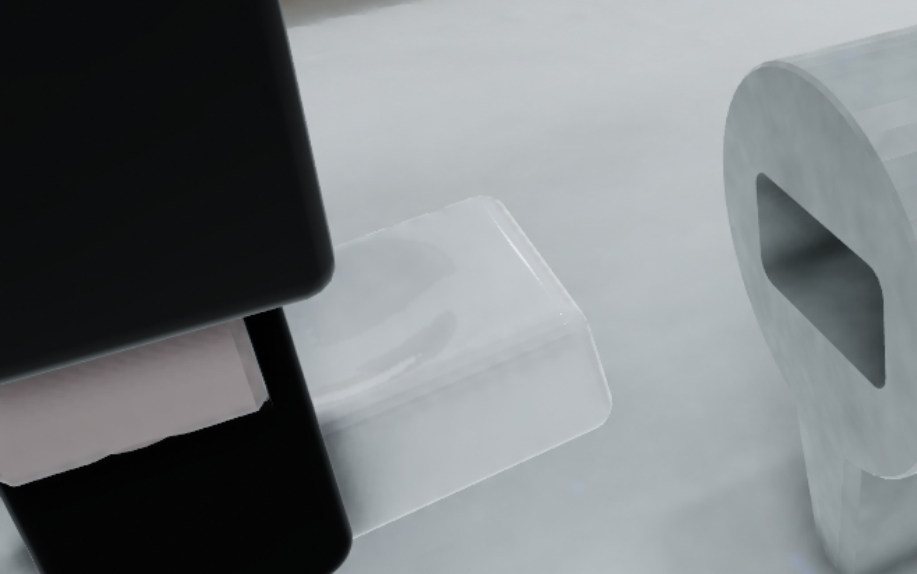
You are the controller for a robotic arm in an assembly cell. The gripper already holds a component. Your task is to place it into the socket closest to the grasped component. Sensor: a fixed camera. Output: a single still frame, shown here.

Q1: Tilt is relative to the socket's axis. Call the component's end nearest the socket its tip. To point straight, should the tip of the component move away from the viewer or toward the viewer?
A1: away
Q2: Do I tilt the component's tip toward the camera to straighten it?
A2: No.
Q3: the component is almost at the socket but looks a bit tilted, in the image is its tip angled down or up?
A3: its tip is angled up.
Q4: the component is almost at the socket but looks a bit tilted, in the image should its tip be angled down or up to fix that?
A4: its tip should be angled down.
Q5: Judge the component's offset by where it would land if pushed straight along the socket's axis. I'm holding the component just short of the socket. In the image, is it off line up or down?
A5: up
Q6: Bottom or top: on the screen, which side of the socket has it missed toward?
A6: top
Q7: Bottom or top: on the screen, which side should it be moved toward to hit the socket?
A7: bottom
